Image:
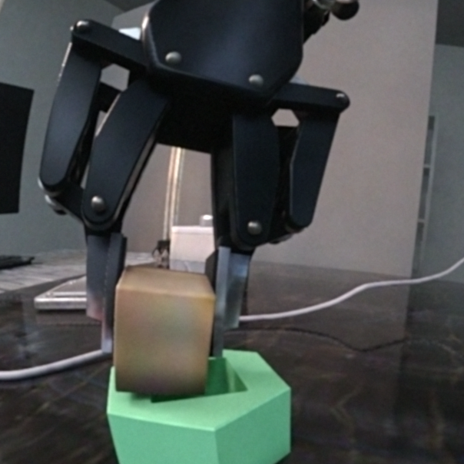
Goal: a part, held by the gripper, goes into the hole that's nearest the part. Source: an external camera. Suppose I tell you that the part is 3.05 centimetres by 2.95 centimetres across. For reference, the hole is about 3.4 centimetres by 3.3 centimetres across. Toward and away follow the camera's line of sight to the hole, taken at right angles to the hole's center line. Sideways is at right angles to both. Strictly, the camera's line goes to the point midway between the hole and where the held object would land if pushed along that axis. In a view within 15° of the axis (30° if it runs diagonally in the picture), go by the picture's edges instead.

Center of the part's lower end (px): (159, 373)
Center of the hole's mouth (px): (192, 377)
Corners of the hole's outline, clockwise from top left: (146, 365), (226, 357), (249, 390), (150, 403)
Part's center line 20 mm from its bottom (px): (162, 319)
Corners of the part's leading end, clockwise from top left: (121, 352), (195, 356), (205, 396), (114, 393)
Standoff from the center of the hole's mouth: 3.3 mm
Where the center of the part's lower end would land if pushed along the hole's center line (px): (160, 381)
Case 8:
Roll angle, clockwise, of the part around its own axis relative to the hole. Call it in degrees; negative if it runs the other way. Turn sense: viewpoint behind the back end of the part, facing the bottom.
3
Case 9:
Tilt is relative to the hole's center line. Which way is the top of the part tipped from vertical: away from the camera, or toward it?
toward
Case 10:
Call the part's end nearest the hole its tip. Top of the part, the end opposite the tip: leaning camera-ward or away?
Camera-ward
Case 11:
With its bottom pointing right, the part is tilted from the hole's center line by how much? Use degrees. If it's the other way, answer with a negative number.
-8
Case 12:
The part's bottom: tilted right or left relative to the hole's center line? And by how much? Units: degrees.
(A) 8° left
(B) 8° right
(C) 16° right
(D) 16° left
A
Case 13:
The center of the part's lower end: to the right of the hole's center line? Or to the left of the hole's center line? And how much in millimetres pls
12.4 mm left
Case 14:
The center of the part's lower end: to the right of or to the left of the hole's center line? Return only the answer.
Left
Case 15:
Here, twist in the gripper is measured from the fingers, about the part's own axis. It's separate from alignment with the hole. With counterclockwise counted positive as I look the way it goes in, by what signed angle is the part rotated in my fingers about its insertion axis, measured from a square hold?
-3°
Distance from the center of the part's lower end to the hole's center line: 12.5 mm
